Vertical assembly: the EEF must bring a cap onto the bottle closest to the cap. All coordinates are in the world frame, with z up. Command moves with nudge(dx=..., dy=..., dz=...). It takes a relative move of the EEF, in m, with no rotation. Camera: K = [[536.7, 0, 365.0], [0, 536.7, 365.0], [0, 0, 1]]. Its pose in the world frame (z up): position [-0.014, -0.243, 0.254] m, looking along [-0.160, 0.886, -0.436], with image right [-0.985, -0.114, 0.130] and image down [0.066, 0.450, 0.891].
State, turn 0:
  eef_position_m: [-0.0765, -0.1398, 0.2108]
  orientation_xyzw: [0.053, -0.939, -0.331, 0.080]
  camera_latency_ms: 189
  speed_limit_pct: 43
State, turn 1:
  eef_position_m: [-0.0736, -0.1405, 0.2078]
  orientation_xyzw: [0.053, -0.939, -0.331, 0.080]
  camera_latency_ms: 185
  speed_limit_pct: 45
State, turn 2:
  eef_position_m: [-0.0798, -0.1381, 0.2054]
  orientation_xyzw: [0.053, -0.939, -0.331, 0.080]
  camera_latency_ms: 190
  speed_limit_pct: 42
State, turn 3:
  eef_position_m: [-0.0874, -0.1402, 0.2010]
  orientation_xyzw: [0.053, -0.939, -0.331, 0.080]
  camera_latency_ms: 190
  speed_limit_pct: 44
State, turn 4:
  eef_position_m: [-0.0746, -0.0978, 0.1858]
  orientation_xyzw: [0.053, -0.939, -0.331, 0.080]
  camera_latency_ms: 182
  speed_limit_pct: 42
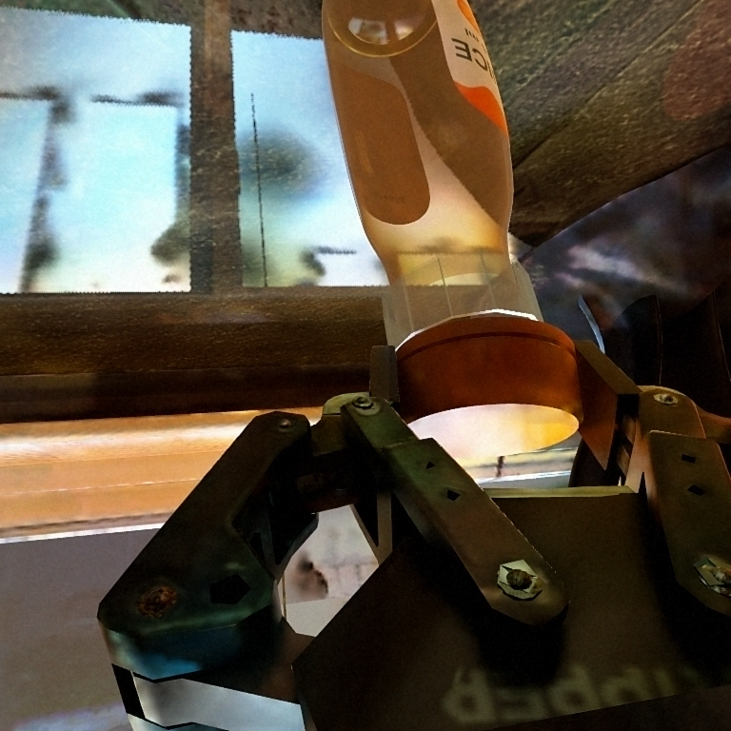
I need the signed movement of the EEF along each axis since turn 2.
[0.0052, 0.0403, -0.0196]
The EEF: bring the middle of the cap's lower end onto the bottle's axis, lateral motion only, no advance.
nudge(dx=0.0027, dy=0.0016, dz=0.0000)
